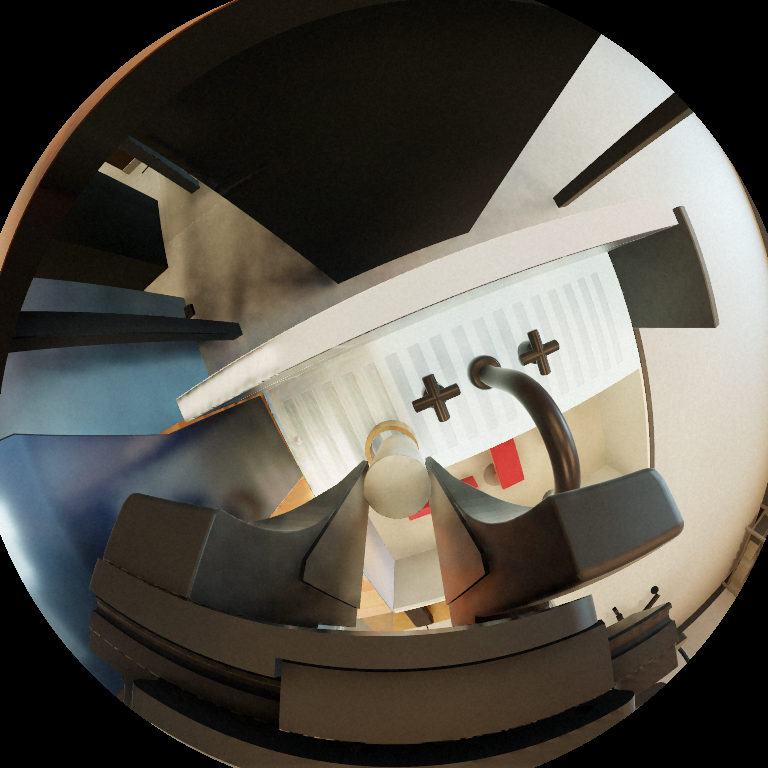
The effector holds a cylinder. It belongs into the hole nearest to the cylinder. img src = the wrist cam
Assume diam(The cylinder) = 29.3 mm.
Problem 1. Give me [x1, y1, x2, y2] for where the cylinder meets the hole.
[300, 390, 510, 600]
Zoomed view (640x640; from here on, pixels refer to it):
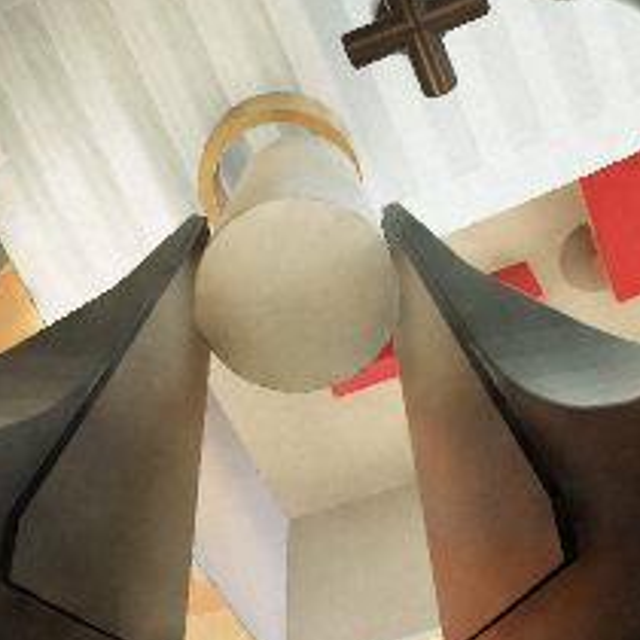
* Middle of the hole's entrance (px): [279, 186]
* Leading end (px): [300, 195]
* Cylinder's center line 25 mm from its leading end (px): [299, 214]
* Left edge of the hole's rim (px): [213, 184]
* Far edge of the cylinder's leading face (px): [298, 254]
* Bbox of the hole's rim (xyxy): [213, 123, 346, 245]
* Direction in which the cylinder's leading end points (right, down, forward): [0.05, 0.08, 1.00]
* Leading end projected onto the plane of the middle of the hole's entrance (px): [300, 188]
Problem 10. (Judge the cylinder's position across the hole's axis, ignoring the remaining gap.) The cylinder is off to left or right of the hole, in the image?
Right
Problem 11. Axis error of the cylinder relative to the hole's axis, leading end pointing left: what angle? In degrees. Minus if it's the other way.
-0.6
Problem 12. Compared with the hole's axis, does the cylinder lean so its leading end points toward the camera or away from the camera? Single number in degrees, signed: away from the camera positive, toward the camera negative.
+12.6
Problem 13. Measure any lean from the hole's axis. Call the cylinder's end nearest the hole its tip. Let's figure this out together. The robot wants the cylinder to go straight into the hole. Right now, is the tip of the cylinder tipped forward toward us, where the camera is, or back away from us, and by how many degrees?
Back away from us, 12.6 degrees.
